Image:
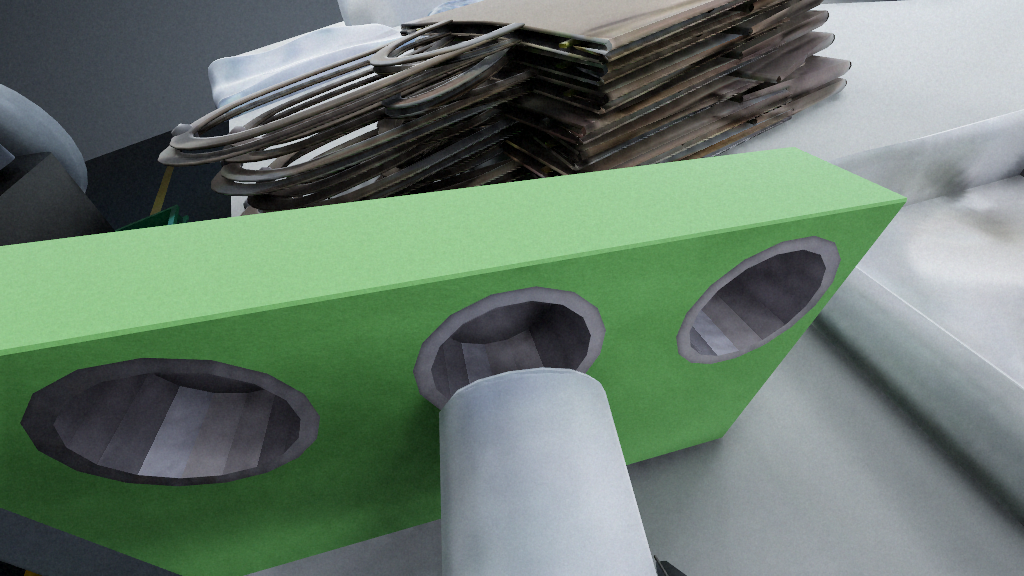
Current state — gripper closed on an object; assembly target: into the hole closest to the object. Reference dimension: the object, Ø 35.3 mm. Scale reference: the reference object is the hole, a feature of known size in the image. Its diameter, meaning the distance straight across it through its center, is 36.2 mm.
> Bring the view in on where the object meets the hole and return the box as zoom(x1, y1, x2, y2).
zoom(270, 126, 720, 576)
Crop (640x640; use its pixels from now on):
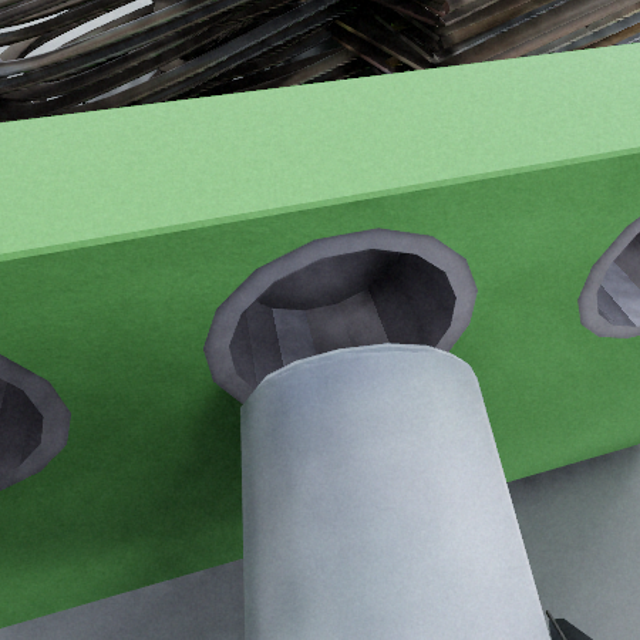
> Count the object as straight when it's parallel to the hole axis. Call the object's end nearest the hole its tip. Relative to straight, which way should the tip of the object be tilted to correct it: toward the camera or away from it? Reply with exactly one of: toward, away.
away
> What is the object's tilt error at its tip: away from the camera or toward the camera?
The tip is off by 12° toward the camera.
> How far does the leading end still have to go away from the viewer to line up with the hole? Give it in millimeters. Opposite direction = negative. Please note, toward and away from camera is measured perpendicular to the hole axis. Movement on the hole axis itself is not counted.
-4.4
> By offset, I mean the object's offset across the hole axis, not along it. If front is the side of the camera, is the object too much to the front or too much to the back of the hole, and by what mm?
Too much to the back, 4.4 mm.
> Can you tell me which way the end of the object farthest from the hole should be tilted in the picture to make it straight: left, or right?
Right
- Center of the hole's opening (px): (347, 335)
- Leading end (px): (357, 384)
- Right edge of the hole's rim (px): (456, 298)
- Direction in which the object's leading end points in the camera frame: [-0.13, -0.82, 0.56]
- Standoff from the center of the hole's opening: 6.3 mm
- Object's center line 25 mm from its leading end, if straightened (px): (414, 561)
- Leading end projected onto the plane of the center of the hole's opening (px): (347, 351)
